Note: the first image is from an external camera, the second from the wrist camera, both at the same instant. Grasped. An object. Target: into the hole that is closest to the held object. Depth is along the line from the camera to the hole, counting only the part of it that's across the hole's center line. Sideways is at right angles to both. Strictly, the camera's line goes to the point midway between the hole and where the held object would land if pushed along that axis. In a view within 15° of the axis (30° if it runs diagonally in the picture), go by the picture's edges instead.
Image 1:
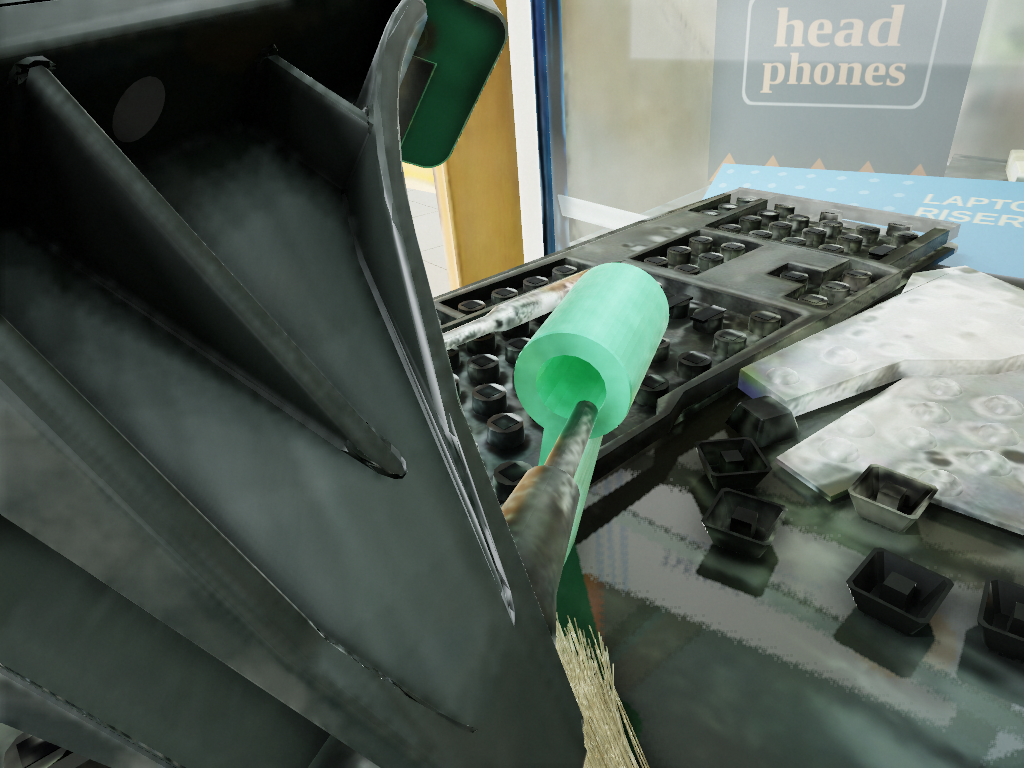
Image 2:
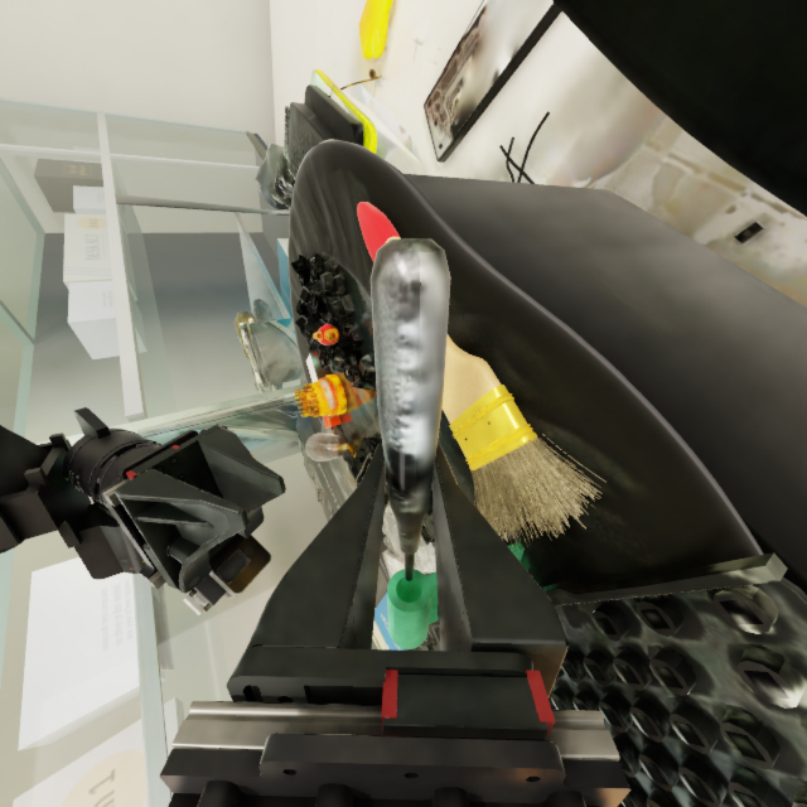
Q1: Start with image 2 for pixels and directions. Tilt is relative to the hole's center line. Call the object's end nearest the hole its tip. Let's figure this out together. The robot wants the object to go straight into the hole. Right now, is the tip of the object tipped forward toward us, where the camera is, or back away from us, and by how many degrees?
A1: Forward toward us, 3 degrees.

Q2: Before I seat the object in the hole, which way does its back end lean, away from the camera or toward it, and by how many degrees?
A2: Away from the camera, by 3 degrees.

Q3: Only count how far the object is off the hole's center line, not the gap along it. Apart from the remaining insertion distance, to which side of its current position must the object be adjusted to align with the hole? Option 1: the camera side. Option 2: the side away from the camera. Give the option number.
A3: 1

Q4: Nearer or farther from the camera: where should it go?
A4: nearer

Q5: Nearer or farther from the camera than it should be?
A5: farther
